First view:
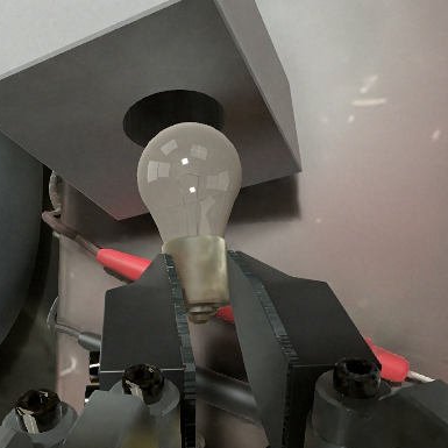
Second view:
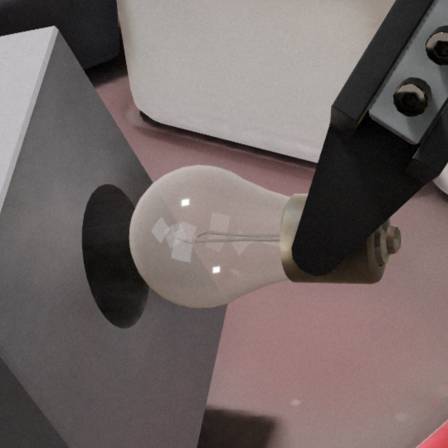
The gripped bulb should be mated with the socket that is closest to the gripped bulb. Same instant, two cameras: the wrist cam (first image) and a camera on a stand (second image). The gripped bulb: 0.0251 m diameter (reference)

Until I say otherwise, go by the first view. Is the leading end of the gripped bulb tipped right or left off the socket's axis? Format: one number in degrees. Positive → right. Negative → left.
0
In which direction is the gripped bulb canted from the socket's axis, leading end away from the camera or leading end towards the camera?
Towards
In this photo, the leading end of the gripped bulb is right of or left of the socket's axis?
Right
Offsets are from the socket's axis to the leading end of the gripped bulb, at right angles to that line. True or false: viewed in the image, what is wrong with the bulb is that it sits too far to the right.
True
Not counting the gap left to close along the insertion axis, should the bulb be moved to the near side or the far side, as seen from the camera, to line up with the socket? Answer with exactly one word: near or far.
far
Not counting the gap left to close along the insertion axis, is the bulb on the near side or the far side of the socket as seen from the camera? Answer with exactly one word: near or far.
near
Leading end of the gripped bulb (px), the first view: [185, 127]
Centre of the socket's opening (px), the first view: [173, 123]
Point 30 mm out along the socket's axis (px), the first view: [180, 231]
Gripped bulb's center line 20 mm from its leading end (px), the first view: [191, 205]
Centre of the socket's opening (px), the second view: [116, 256]
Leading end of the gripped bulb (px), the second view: [134, 235]
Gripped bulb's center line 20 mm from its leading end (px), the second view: [241, 237]
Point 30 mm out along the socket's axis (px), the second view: [272, 233]
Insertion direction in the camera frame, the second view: [-0.91, 0.13, 0.38]
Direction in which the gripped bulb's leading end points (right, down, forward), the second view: [-0.95, -0.01, 0.31]
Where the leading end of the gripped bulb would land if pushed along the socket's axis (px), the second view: [118, 238]
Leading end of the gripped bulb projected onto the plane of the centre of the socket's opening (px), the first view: [184, 116]
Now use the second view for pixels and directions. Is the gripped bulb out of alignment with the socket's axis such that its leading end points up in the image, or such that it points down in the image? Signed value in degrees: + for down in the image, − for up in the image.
-9
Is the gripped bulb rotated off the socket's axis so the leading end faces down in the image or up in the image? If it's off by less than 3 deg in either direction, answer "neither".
Up
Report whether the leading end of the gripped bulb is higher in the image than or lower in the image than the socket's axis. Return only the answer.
Higher
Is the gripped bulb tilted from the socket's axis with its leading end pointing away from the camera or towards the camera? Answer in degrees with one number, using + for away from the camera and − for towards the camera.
-4
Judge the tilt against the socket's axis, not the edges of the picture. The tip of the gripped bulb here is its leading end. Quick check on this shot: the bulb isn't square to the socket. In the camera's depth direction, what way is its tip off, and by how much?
Toward the camera, 4°
